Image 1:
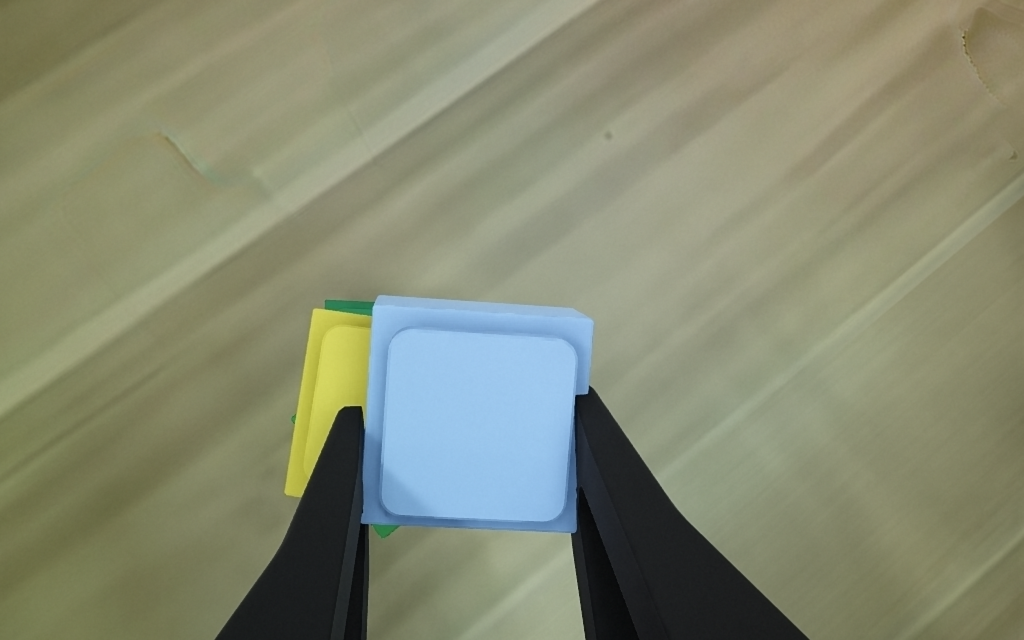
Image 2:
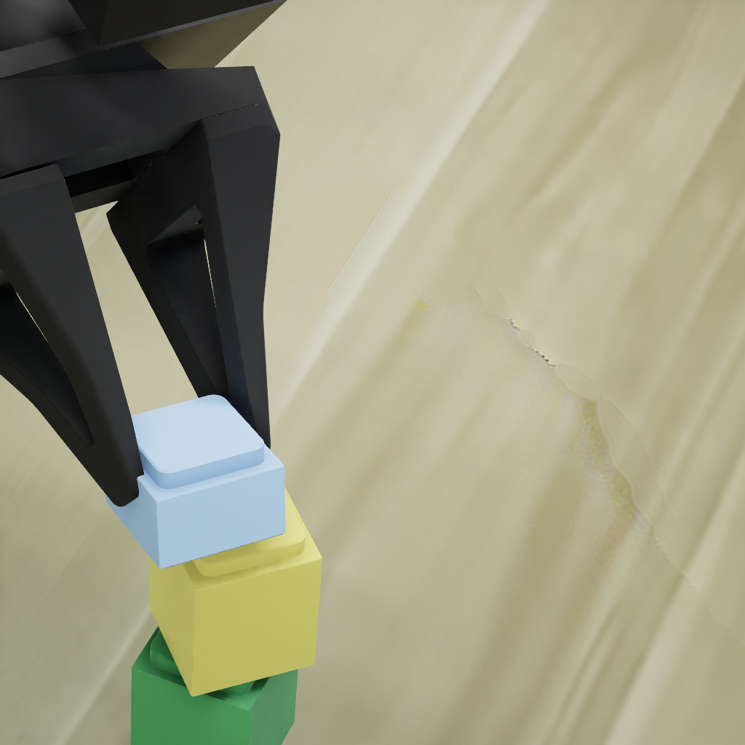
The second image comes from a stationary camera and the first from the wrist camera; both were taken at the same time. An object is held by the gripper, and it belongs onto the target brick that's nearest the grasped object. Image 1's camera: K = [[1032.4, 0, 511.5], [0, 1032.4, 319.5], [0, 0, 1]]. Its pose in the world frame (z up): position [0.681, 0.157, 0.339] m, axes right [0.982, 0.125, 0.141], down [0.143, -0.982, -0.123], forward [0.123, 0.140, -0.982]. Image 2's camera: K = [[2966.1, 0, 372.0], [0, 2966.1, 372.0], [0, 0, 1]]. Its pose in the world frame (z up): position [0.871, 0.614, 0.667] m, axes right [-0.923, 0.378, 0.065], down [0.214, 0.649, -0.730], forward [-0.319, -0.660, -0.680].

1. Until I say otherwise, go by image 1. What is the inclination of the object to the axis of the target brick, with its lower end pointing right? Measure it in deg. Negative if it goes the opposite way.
2
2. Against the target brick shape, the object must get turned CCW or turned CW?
CW
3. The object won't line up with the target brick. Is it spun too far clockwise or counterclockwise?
It's spun 4° too far counterclockwise.
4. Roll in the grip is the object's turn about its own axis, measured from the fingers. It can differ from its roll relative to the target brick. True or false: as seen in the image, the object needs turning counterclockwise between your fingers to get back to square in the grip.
True
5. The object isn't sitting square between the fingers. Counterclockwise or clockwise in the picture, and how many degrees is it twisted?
Clockwise, 6°
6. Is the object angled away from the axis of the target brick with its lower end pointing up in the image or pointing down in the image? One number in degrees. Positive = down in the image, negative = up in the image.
-13
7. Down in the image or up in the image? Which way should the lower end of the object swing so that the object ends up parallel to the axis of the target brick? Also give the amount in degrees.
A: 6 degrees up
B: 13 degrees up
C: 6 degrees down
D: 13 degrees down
D
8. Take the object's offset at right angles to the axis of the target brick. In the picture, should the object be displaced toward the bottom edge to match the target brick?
Yes
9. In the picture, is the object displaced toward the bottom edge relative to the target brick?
No
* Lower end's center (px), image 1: [469, 398]
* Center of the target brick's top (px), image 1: [393, 411]
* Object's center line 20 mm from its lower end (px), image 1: [477, 422]
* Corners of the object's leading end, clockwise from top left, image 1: [377, 294], [574, 307], [558, 499], [364, 489]
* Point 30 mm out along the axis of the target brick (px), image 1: [399, 403]
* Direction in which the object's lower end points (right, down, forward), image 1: [-0.10, -0.10, 0.99]
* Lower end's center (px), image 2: [195, 519]
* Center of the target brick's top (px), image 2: [237, 513]
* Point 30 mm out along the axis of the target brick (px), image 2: [241, 421]
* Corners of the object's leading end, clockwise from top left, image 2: [105, 503], [228, 469], [286, 535], [159, 572]
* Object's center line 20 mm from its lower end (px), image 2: [192, 446]
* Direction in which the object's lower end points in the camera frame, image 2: [0.01, 0.86, 0.51]
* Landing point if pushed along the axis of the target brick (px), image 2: [194, 535]
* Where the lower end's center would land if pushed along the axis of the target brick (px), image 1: [466, 400]
